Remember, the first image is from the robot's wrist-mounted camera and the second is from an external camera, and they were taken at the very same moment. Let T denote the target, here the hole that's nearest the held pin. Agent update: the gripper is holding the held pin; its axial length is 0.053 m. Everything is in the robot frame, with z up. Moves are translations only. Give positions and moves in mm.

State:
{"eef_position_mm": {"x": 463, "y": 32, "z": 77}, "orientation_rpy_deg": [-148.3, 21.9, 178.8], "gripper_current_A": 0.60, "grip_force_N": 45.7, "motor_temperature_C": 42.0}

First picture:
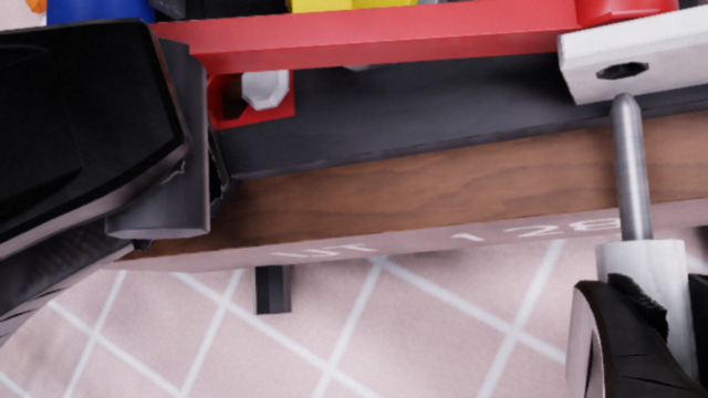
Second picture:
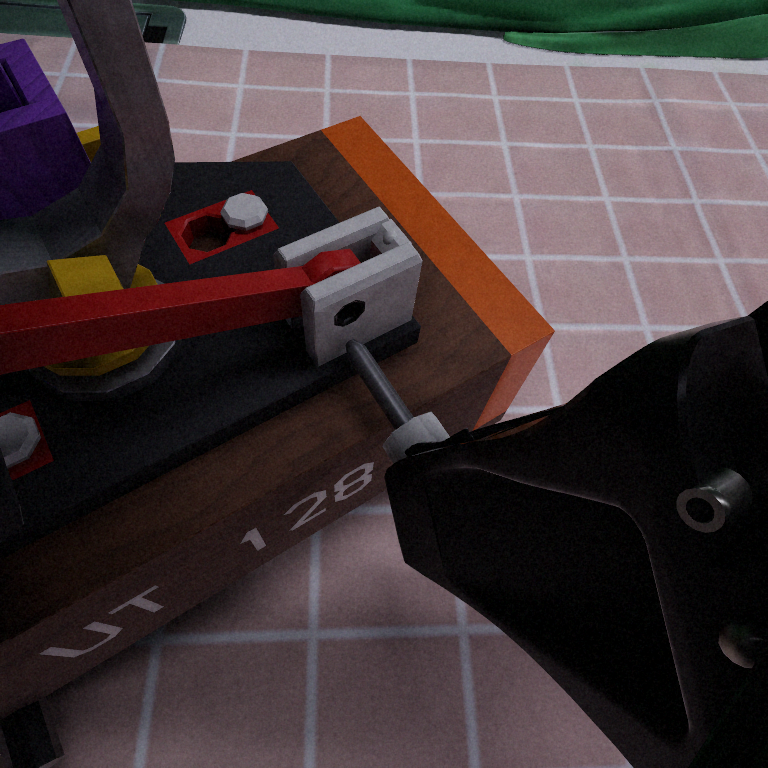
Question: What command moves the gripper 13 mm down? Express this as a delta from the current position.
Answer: {"x": 0, "y": 0, "z": -13}
